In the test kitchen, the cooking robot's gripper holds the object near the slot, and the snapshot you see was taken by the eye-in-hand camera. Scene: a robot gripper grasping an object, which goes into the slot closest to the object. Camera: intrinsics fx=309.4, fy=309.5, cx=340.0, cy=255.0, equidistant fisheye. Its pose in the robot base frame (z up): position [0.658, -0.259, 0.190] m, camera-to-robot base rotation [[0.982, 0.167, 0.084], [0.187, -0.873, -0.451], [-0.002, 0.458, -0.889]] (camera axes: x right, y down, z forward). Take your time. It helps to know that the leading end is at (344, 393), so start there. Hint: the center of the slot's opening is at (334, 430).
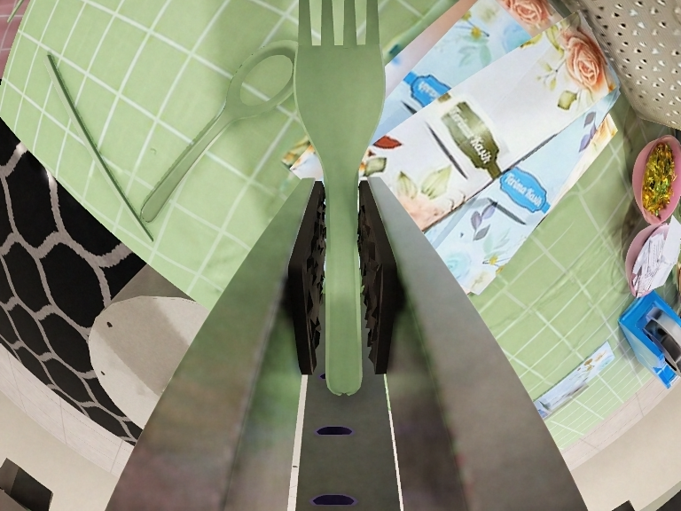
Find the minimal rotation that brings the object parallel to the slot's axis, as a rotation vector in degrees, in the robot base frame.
[-1, 0, 0]
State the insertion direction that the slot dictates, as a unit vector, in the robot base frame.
[0.20, -0.98, 0.00]
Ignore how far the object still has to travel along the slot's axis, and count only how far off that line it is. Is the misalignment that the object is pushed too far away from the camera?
Yes
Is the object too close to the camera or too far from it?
Too far
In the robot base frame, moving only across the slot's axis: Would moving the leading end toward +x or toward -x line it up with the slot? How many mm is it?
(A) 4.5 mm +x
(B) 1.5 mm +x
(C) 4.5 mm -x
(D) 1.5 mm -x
C
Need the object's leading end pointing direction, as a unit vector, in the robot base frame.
[0.20, -0.98, -0.02]
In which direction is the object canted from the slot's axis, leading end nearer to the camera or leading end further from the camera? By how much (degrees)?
further, 1 degree
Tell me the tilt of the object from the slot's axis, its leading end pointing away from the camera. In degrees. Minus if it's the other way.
1
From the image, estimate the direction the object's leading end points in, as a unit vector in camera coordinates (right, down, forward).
[0.01, 0.88, 0.47]
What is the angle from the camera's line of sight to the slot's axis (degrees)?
30 degrees
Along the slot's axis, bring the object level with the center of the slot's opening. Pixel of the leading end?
(344, 413)
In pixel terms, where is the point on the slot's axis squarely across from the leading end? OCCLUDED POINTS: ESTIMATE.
(333, 412)
